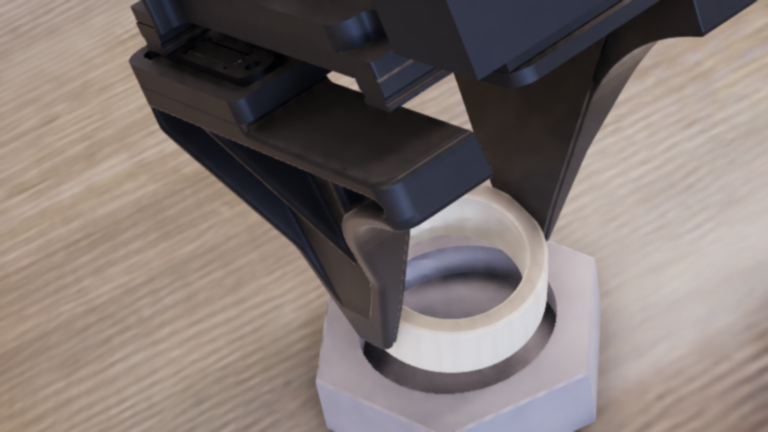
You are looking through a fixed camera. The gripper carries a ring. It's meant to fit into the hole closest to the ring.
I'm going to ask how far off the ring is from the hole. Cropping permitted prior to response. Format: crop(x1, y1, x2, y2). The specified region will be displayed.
crop(240, 32, 640, 432)
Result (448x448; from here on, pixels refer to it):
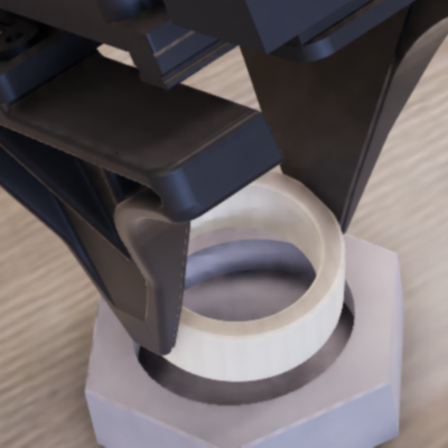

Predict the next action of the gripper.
Swing the ring's upper end 5.7° to the left and 9.7° away from the viewer, pivoting on its leading end. Then guide it straight in.

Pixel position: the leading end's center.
[237, 293]

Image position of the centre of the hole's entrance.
[242, 319]

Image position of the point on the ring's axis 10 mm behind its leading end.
[237, 264]

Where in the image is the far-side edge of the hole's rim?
[227, 241]

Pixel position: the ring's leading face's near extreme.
[252, 381]

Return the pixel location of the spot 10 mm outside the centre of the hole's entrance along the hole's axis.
[236, 285]

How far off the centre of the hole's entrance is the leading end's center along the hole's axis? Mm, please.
7.8 mm

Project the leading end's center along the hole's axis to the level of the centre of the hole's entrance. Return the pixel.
[242, 319]

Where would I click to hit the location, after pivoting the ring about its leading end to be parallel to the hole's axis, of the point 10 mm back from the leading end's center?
[231, 258]
